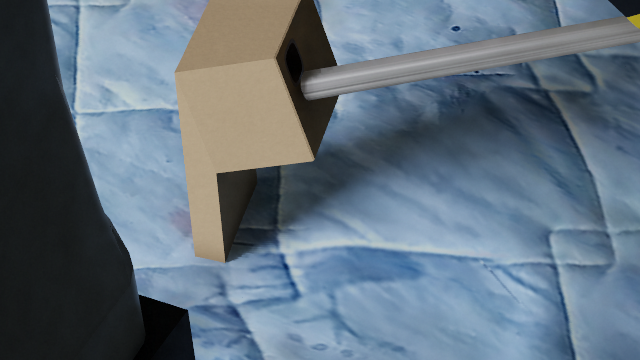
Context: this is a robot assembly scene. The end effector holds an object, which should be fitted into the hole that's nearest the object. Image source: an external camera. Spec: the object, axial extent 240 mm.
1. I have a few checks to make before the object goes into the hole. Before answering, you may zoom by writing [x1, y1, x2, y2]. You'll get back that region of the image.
[250, 20, 390, 160]
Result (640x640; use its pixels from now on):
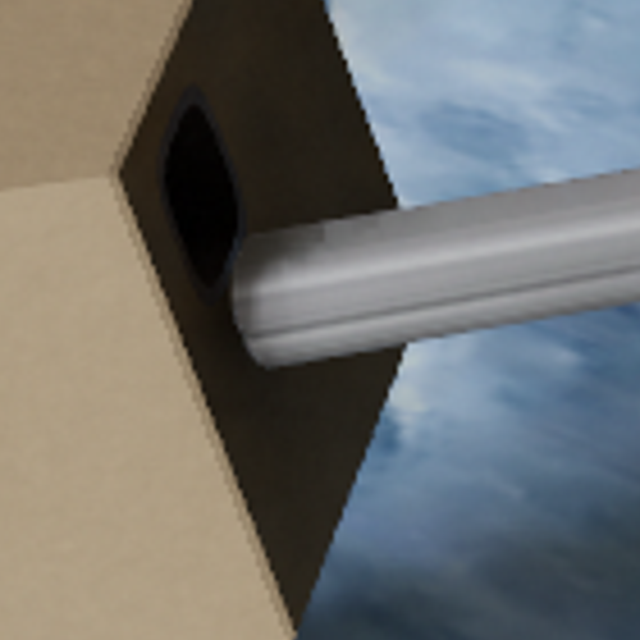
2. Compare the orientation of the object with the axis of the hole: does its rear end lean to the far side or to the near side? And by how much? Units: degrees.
2° to the far side
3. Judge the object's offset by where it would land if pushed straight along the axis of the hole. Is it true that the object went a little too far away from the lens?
Yes
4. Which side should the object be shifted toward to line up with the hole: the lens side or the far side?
the lens side
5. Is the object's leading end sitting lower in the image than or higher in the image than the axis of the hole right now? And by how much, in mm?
7.0 mm lower
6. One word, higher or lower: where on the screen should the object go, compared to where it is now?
higher
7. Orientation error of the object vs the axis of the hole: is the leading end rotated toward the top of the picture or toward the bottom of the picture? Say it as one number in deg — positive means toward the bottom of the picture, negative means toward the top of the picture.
2
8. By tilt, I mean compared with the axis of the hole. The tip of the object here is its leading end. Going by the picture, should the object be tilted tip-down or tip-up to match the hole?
tip-up
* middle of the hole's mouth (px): (201,195)
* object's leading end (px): (248,303)
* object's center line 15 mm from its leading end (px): (475,263)
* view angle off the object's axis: 71°
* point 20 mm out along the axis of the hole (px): (503,152)
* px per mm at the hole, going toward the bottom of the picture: 16.3
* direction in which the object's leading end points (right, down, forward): [-0.93, 0.15, 0.33]
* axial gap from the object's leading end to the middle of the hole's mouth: 1.5 mm
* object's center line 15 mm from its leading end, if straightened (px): (474,272)
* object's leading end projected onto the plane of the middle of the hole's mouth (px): (226,306)
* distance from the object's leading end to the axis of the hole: 7.1 mm
